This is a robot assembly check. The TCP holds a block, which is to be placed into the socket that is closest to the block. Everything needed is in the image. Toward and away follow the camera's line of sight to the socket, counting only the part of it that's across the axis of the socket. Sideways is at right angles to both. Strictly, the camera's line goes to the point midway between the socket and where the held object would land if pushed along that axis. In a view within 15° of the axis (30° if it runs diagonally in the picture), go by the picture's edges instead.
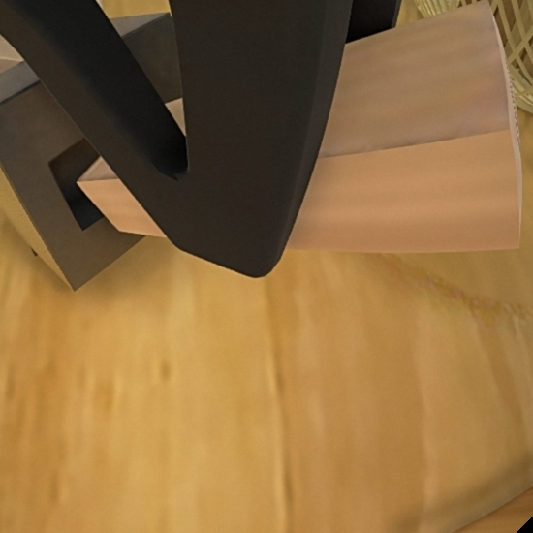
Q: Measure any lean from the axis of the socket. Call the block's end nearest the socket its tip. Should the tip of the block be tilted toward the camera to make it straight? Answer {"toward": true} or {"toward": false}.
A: {"toward": true}
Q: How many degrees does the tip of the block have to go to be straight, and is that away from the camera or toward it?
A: 10°, toward the camera
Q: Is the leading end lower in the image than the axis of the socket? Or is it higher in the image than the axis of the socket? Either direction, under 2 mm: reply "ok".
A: ok
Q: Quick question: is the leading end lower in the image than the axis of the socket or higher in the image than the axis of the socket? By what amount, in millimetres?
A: 0 mm
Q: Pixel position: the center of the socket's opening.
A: [115, 164]
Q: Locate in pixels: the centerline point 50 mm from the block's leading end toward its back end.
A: [375, 135]
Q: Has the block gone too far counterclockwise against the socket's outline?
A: Yes
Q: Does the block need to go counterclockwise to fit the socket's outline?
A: No
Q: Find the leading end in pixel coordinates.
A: [131, 169]
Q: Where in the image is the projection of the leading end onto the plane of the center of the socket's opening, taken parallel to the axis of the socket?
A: [117, 163]
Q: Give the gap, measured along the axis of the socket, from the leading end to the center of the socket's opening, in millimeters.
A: 5 mm
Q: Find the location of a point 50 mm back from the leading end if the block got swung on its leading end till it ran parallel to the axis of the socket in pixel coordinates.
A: [373, 263]
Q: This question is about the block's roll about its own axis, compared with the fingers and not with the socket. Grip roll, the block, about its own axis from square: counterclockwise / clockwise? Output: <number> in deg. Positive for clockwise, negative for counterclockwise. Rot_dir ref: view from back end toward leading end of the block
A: -13
